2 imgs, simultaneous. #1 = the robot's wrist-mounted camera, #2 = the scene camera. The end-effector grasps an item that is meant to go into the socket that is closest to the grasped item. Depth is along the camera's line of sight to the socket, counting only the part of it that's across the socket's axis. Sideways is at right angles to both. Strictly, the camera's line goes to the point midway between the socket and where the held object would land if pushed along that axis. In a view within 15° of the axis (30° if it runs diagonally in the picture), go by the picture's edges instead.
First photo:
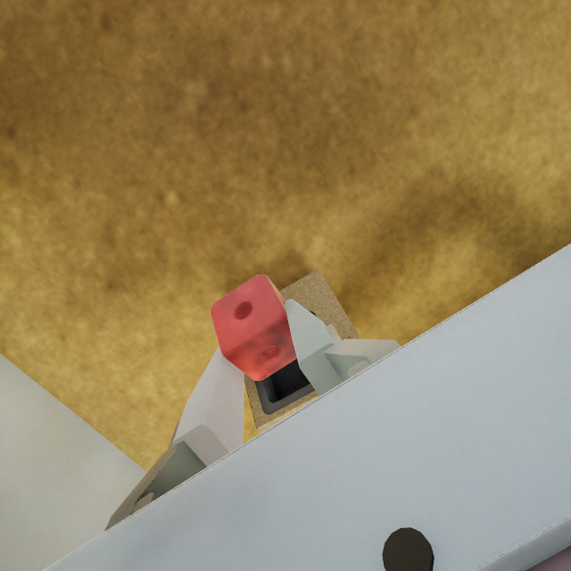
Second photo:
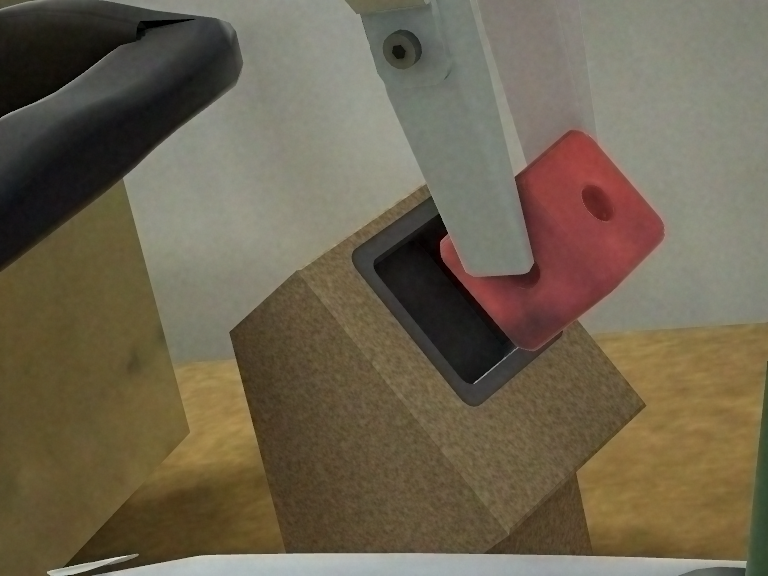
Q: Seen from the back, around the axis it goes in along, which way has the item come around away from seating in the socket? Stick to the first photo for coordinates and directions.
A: Counterclockwise

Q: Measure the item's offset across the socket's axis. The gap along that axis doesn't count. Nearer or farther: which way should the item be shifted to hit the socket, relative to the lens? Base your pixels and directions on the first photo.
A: Nearer
